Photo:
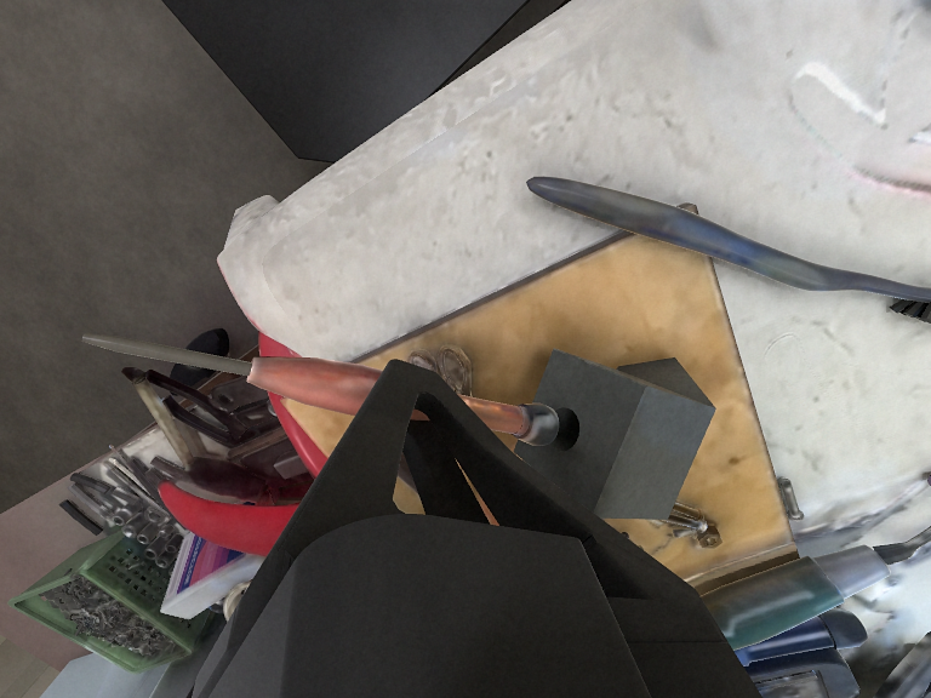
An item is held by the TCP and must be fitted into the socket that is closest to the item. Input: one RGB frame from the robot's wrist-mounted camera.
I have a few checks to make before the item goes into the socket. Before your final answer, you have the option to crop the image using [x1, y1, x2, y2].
[440, 350, 600, 510]
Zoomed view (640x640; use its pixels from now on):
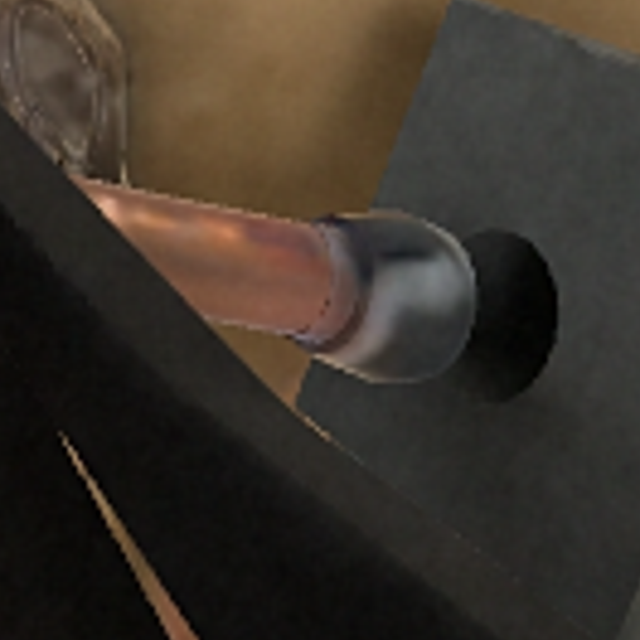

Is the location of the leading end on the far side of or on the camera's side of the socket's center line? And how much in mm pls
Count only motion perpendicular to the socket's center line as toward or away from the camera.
far side, 2.4 mm

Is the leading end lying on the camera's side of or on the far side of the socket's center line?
far side

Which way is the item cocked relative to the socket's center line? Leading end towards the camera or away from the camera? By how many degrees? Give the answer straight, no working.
towards, 1°
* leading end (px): [434, 305]
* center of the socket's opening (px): [489, 315]
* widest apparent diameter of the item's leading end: 143 px
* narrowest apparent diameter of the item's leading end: 102 px
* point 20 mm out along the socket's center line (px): [313, 281]
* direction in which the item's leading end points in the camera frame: [0.82, 0.23, 0.53]
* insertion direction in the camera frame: [0.81, 0.24, 0.54]
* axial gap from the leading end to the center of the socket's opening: 4.1 mm
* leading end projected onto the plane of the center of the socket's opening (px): [468, 311]
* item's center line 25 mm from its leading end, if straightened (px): [203, 261]
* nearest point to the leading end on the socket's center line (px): [455, 309]
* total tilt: 1°
